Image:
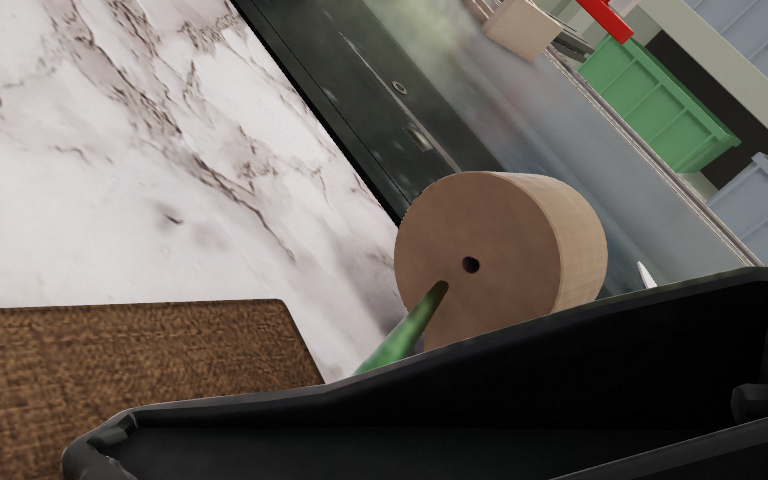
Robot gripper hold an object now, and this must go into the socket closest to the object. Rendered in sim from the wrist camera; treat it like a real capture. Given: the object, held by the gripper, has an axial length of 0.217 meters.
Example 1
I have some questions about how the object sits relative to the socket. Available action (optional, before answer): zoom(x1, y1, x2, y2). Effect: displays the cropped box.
zoom(340, 240, 500, 400)
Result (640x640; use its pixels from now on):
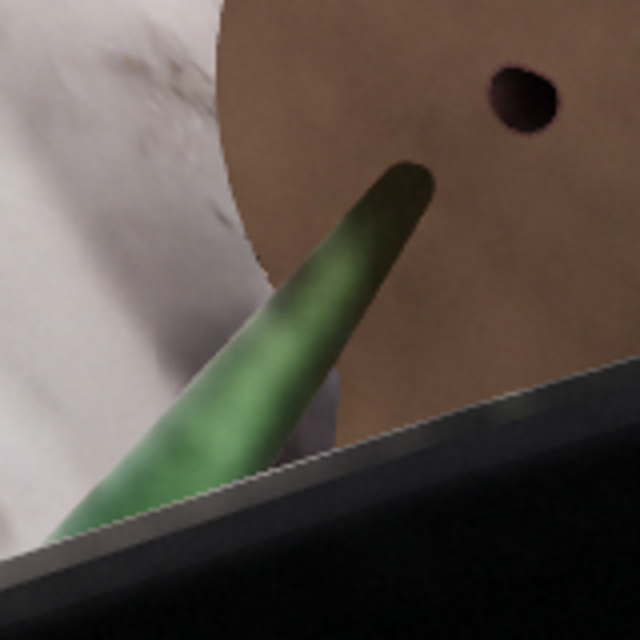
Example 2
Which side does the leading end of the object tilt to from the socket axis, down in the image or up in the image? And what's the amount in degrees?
Up, 15°
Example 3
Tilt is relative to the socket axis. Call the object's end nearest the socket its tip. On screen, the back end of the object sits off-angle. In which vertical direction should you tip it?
Up
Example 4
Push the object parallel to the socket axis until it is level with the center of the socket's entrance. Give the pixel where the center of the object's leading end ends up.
(536, 146)
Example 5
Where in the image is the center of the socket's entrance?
(522, 101)
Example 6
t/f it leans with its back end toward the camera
true
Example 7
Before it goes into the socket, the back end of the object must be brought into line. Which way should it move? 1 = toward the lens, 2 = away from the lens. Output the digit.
2
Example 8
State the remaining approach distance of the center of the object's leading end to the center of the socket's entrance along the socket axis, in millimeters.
15.3 mm
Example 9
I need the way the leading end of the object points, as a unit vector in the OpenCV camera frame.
[0.31, -0.27, 0.91]
